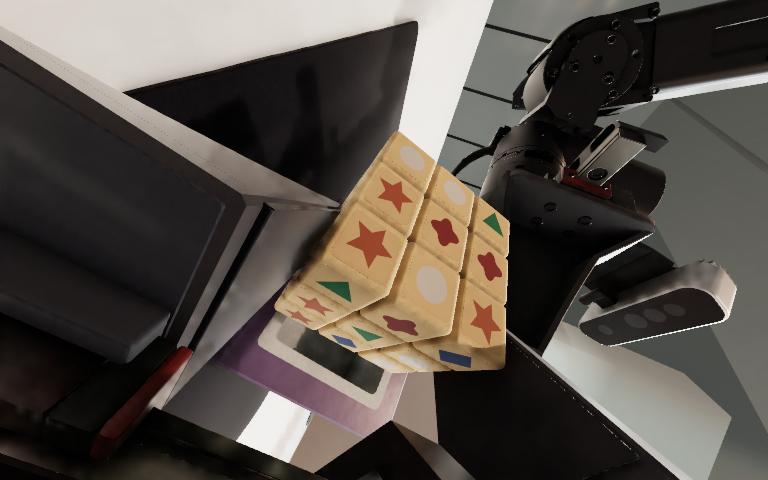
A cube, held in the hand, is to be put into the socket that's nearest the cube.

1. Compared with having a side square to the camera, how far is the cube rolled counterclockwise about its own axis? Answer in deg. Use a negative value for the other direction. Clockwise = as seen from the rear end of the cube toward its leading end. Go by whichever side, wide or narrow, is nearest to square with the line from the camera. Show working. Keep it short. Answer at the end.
Across its leading end, its midline runs from (310,252) to (408,314)
Square to the camera, that would run from (331,235) to (394,337)
So it's rolled about 29° counterclockwise
Answer: 29
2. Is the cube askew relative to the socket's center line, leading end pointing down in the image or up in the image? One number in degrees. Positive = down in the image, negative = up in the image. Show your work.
Leading end at (361,285)
50 mm back along its center line: (428,242)
If it were straight, that would be at (441,265)
The difference has a component of 23.9 px up in the image
At about 3.08 px/mm, that's 23.9 / 3.08 = 7.8 mm
Its rear end leans asin(7.8 / 50) = 9° that way, so its leading end points down in the image
Answer: 9
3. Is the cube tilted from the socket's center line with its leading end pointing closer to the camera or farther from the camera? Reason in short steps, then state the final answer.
Leading end at (361,285)
50 mm back along its center line: (428,242)
If it were straight, that would be at (441,265)
The difference has a component of 6.4 px closer to the camera
At about 2.1 px/mm, that's 6.4 / 2.1 = 3.0 mm
Its rear end leans asin(3.0 / 50) = 3° that way, so its leading end points farther from the camera
Answer: farther
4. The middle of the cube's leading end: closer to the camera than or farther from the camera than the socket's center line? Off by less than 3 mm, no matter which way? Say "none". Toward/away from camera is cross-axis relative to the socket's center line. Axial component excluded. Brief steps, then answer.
Leading end at (361,285), socket at (356,312)
Gap along the axis ≈ 16.8 mm
Pushed straight in, it lands at (345,289)
Its miss has a component of 8.2 px closer to the camera
Scale that way ≈ 1.68 px/mm
Offset = 8.2 / 1.68 = 4.9 mm
Answer: closer
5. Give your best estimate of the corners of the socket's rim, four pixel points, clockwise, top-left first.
(341,236), (413,295), (374,397), (272,337)
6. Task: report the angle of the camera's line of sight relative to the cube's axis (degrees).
30 deg
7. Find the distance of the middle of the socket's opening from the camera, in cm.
13.9 cm
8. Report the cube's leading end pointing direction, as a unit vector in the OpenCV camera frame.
[-0.50, 0.41, 0.76]
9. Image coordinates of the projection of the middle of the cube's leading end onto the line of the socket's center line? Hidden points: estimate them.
(374,310)
